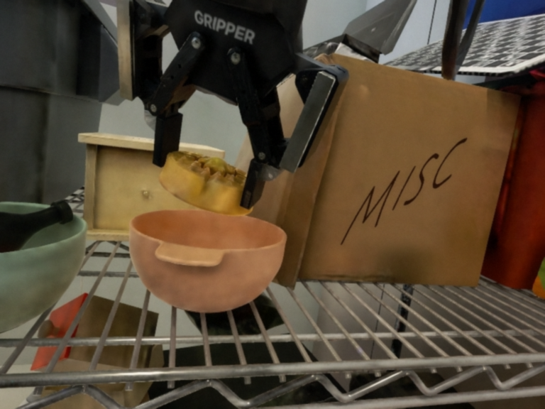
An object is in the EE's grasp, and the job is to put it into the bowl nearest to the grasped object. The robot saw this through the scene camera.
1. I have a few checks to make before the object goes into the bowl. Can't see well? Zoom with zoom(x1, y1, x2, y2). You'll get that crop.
zoom(80, 60, 360, 340)
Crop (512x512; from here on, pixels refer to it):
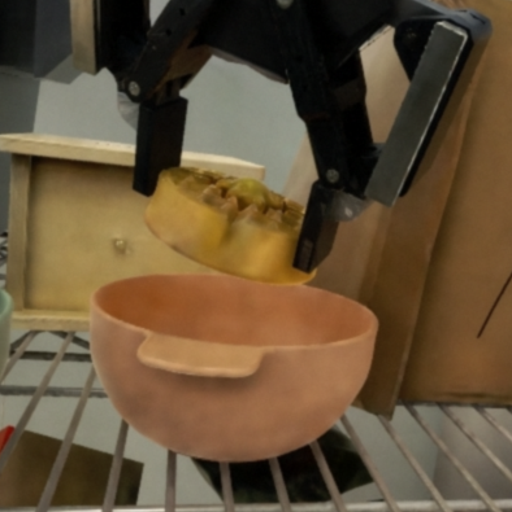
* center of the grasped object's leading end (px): (230, 247)
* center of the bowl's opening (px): (240, 303)
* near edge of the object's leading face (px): (223, 276)
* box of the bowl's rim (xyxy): [96, 274, 372, 345]
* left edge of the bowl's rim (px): (99, 291)
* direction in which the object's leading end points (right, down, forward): [-0.37, 0.89, 0.26]
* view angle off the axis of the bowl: 76°
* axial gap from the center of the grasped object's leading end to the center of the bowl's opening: 24 mm
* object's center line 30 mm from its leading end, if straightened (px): (237, 176)
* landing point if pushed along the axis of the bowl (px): (225, 301)
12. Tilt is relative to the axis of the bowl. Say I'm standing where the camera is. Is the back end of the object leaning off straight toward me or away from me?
Toward
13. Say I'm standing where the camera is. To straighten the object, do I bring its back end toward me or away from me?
Away
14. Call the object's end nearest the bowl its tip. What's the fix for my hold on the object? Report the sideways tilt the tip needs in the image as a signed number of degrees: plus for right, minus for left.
13°
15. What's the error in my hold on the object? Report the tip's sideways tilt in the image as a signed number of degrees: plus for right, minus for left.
-13°
